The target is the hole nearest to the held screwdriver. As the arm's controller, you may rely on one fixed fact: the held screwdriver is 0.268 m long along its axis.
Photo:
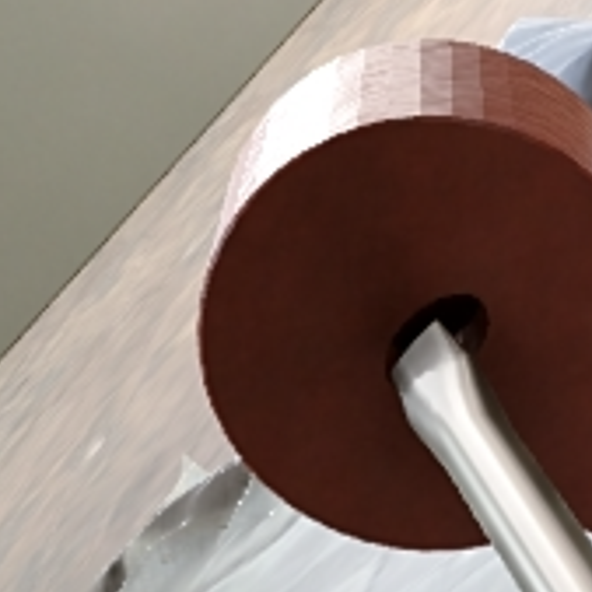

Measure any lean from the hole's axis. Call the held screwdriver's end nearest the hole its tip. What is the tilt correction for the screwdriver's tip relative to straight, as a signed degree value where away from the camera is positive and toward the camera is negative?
-2°

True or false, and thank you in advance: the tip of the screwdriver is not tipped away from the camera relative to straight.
False

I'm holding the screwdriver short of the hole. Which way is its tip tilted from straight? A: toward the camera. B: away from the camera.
B

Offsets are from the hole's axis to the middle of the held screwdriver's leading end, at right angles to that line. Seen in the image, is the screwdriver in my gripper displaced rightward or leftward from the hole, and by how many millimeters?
Leftward, 2.3 mm

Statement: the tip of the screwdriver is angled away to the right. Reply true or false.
false

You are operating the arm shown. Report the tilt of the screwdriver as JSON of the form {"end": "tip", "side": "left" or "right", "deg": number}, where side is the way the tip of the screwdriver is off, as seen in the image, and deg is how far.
{"end": "tip", "side": "left", "deg": 12}
